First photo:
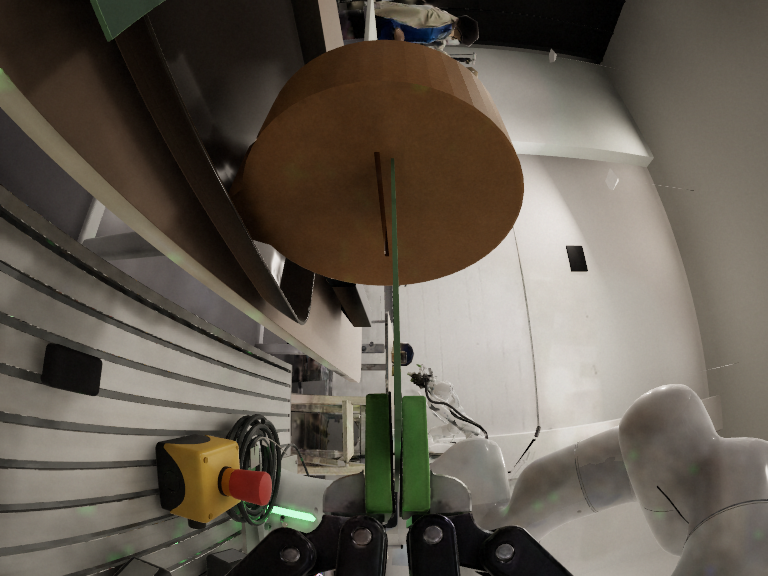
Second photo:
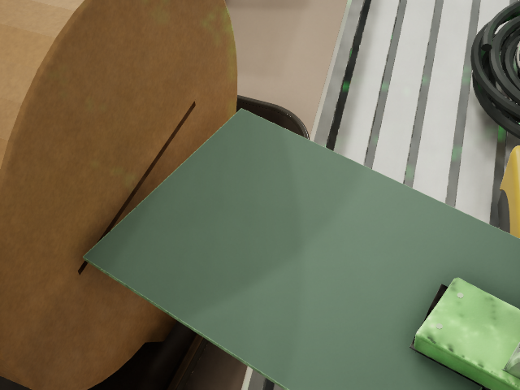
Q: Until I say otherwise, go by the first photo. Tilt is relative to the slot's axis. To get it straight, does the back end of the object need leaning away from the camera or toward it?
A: Away from the camera

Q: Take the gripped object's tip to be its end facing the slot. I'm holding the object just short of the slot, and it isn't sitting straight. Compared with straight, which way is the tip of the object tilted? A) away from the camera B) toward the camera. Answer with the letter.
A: A

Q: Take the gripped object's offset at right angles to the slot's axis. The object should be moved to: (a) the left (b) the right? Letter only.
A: a

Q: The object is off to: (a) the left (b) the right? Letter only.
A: b

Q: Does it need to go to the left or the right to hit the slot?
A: left

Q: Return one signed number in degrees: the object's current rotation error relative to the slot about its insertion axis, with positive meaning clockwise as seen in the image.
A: 2.0
